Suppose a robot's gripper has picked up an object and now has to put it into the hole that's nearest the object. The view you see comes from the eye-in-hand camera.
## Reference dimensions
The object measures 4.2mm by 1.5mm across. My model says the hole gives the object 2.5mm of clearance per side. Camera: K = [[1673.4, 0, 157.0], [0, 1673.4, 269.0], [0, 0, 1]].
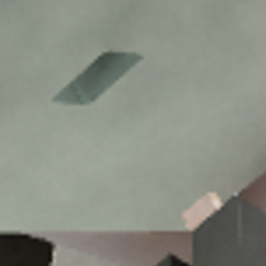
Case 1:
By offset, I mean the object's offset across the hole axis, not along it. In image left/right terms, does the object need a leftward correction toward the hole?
Yes
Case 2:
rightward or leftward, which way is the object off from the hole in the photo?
rightward
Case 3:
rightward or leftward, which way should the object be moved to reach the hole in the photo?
leftward
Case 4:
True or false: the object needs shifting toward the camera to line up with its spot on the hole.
True
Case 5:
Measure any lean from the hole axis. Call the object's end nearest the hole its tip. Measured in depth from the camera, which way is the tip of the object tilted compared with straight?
Toward the camera
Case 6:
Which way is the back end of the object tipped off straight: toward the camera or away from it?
The back end is tipped away from the camera.
